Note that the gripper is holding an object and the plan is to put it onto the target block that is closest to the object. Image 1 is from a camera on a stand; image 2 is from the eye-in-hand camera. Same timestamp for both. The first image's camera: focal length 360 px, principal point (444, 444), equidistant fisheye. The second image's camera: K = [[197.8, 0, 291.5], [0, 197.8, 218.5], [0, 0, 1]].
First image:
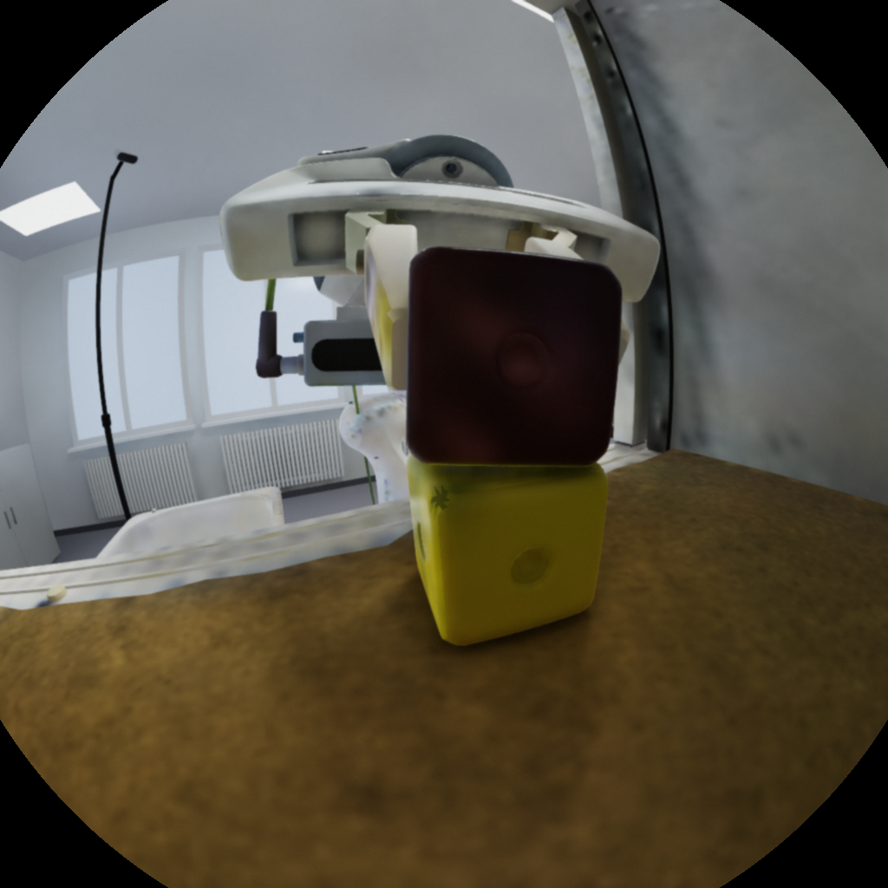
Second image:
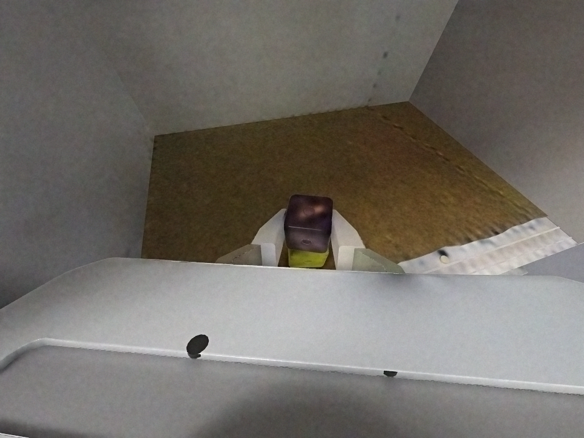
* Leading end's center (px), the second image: (308, 235)
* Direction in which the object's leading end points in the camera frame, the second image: [0.05, 0.59, 0.80]
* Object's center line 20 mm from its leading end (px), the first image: (502, 345)
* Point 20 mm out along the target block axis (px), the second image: (309, 225)
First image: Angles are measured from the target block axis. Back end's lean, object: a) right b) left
a
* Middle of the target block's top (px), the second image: (307, 236)
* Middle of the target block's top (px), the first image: (498, 452)
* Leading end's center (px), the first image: (497, 442)
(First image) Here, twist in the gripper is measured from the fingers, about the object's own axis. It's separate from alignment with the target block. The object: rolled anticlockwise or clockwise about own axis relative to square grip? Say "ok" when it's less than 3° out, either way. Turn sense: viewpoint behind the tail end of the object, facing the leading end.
Clockwise
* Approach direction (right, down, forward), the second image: [-0.02, 0.55, 0.83]
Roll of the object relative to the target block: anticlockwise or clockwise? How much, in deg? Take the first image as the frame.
12° clockwise
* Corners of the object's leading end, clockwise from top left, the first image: (418, 422), (550, 426), (607, 471), (407, 468)
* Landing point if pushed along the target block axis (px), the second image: (308, 236)
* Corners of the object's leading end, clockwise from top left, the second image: (292, 218), (328, 221), (326, 254), (286, 249)
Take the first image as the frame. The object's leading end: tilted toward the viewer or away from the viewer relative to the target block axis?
Away
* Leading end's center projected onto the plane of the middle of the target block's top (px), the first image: (497, 452)
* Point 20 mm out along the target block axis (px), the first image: (496, 356)
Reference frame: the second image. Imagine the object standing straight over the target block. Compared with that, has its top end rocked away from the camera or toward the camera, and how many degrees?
Away from the camera, 2 degrees.
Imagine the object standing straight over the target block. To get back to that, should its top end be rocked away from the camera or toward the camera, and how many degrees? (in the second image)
Toward the camera, 2 degrees.
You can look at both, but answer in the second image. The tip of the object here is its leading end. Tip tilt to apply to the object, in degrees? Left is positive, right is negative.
+4°
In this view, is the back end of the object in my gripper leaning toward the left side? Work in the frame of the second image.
Yes
